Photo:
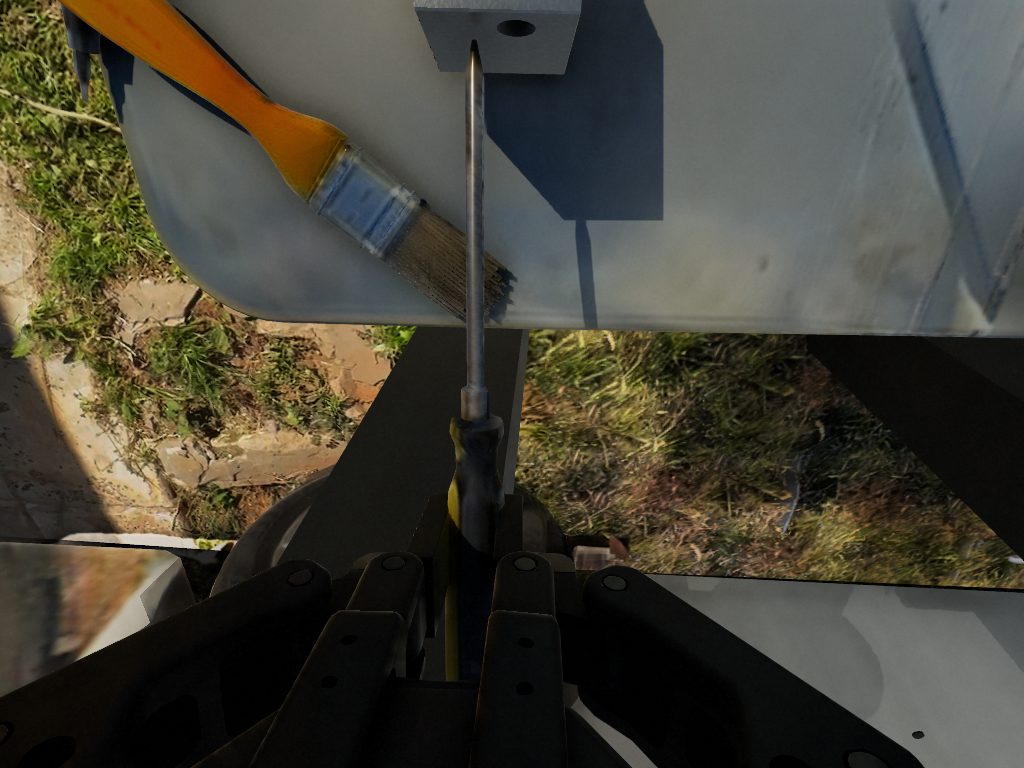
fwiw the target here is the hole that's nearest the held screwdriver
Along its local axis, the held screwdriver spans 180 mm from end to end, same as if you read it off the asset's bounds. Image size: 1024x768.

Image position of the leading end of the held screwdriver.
(474, 40)
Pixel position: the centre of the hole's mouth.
(516, 28)
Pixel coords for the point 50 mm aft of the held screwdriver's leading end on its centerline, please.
(473, 256)
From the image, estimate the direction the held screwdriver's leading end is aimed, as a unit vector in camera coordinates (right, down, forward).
[0.02, -0.98, -0.21]
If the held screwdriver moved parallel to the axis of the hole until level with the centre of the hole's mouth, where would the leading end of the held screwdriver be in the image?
(474, 30)
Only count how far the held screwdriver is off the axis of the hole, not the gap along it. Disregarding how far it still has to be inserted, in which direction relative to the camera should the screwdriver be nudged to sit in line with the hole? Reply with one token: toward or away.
toward
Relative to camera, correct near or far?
Near
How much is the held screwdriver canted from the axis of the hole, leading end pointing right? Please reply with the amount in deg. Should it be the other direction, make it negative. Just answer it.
0
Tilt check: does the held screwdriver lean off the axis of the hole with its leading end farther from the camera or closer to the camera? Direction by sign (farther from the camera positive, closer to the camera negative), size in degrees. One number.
+1
